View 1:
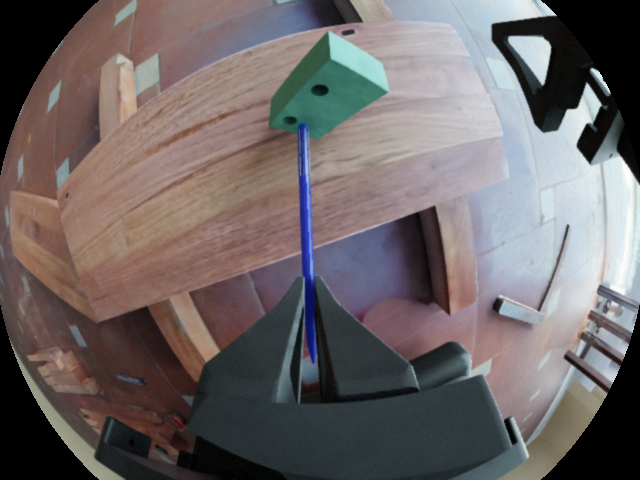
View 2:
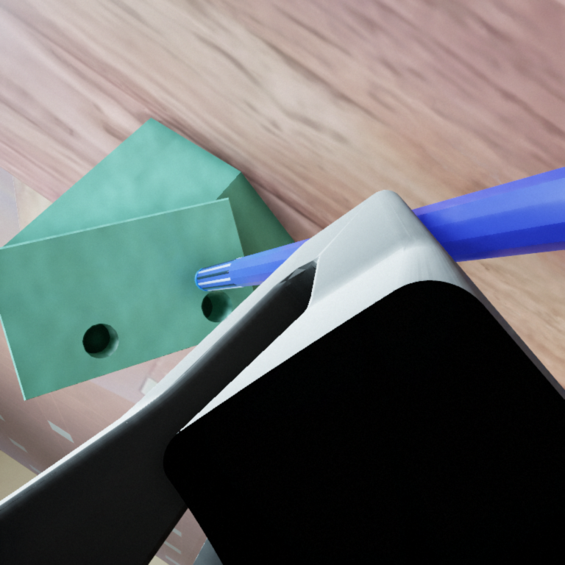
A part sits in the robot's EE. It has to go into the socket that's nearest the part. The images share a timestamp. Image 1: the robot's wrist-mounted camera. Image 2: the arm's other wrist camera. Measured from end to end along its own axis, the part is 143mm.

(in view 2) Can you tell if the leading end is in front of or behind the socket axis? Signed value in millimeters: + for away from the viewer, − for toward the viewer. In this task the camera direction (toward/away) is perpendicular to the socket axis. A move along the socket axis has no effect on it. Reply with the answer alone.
-3.4
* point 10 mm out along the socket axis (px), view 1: [289, 133]

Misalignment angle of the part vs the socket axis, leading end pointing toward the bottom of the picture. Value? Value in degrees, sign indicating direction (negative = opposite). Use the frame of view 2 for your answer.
0
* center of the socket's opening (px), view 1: [289, 120]
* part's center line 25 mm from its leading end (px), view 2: [228, 274]

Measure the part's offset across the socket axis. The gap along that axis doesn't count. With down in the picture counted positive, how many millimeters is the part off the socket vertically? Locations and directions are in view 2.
-8.1 mm

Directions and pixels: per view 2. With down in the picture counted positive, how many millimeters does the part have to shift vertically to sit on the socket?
8.1 mm
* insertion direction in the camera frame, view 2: [-0.40, 0.05, 0.92]
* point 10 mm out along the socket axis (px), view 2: [227, 306]

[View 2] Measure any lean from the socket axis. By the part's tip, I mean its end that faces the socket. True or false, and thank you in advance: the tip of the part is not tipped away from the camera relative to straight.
False

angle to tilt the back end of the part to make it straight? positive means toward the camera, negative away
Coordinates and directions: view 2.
-3°
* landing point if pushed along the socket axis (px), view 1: [302, 122]
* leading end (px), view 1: [302, 125]
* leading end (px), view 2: [205, 279]
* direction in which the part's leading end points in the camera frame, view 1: [-0.05, -0.99, 0.12]
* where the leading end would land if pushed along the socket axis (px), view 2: [202, 279]
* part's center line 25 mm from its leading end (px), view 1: [303, 159]
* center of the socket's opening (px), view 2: [217, 306]

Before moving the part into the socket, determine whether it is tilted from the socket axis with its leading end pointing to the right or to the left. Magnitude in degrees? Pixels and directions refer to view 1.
left, 1°
